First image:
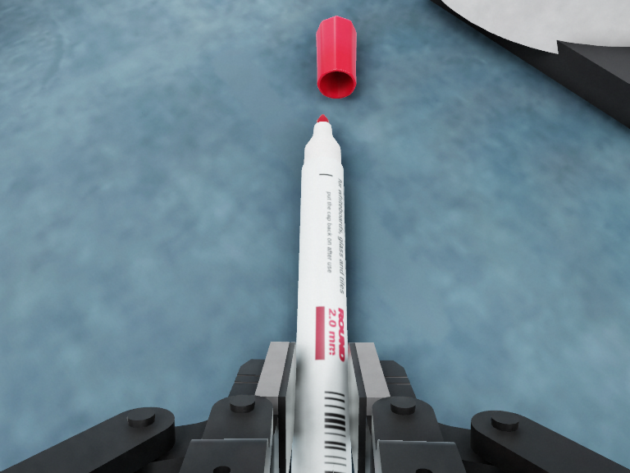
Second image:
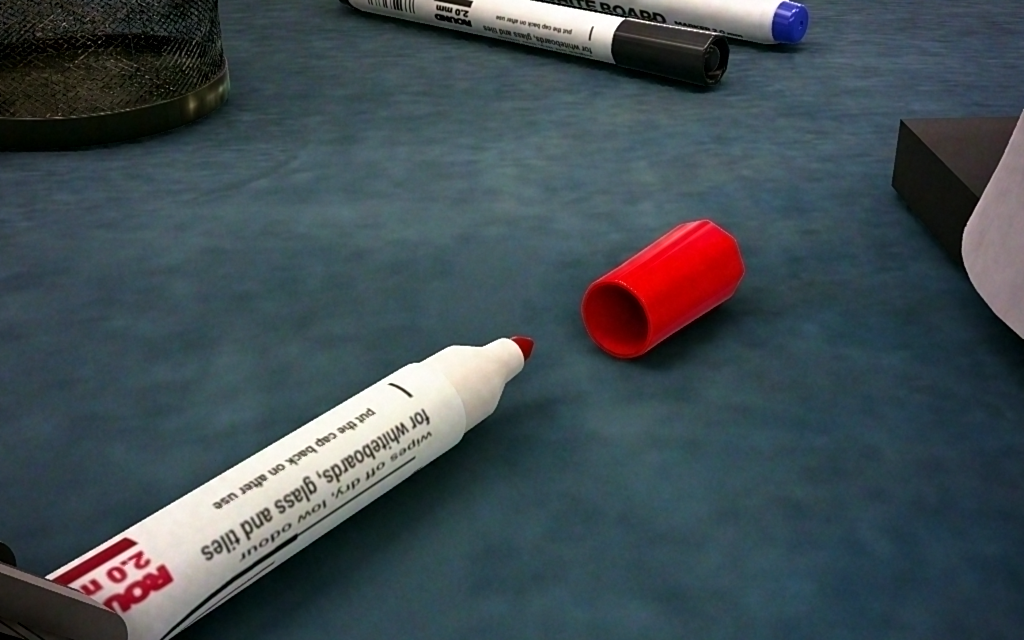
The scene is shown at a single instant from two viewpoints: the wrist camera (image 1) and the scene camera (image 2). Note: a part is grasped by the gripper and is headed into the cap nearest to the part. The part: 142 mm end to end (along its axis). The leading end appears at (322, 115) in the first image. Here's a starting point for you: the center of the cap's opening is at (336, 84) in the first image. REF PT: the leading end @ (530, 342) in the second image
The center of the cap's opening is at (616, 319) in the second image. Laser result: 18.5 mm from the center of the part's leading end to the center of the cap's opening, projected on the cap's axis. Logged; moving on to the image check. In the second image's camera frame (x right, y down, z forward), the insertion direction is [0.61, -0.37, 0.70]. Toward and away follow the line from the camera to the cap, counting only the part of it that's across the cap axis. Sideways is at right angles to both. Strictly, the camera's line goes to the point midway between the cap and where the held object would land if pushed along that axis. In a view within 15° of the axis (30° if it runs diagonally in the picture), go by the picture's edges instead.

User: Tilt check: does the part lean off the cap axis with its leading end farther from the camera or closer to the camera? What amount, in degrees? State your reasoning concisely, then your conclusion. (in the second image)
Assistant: Leading end at (530, 342)
50 mm back along its center line: (322, 474)
If it were straight, that would be at (320, 474)
The difference has a component of 1.3 px closer to the camera
At about 4.01 px/mm, that's 1.3 / 4.01 = 0.3 mm
Its tail end leans asin(0.3 / 50) = 0° that way
=> 0 degrees
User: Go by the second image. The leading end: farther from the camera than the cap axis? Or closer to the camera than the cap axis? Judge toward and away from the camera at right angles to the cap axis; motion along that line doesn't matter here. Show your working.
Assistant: The second image: leading end at (530, 342), cap at (616, 319)
The first image: leading end at (322, 115), cap at (336, 84)
Let g be the gap along the axis, d the offset away from the second image's camera, and s the offset downward in the second image
s ≈ -4.8 mm
In the second image it looks 14.3 mm out along the axis: 0.66 g + 0.75 d + 0.01 s = 14.3
In the first image it looks -5.3 mm across the axis (right is positive): -0.76 d + 0.66 s = -5.3
Solving: g = 18.6 mm, d = 2.8 mm
=> Farther
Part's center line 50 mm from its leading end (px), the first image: (322, 226)
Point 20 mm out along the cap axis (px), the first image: (336, 121)
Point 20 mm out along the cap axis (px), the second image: (550, 363)
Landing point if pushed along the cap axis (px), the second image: (591, 303)
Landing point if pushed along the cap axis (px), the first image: (323, 81)
